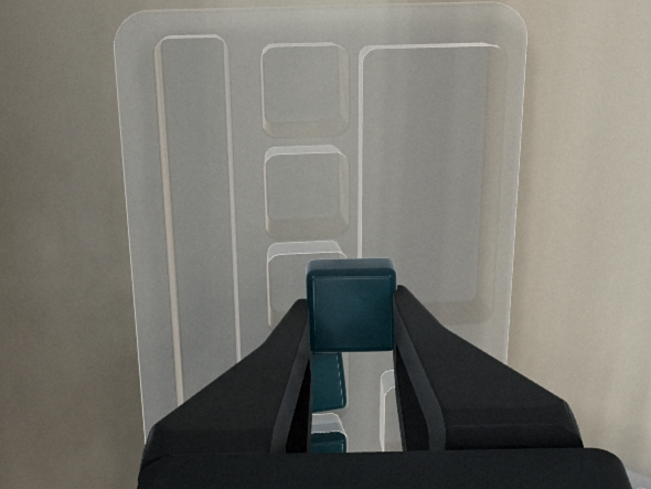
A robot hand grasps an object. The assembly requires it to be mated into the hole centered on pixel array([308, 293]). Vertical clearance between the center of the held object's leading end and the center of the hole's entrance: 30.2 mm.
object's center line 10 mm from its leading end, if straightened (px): (357, 314)
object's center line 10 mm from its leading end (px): (352, 314)
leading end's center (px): (350, 296)
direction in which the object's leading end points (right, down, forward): [0.02, -0.29, 0.96]
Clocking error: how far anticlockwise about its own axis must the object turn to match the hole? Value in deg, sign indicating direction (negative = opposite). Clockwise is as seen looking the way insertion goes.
-1
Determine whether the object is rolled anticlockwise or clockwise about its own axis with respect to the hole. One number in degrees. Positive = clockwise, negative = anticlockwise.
-1
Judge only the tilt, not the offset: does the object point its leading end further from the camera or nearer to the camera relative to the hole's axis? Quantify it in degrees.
further, 3°
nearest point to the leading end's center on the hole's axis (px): (321, 345)
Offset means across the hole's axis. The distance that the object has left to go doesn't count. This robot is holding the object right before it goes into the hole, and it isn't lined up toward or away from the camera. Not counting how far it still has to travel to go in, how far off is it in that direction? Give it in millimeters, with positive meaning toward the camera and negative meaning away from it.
+9.9 mm
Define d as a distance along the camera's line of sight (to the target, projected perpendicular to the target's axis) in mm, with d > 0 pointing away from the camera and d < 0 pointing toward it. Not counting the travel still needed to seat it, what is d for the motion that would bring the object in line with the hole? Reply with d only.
9.9
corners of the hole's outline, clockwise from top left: (266, 255), (349, 251), (349, 330), (268, 334)
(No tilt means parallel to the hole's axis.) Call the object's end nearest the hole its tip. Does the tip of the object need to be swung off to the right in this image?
No.
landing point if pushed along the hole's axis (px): (333, 250)
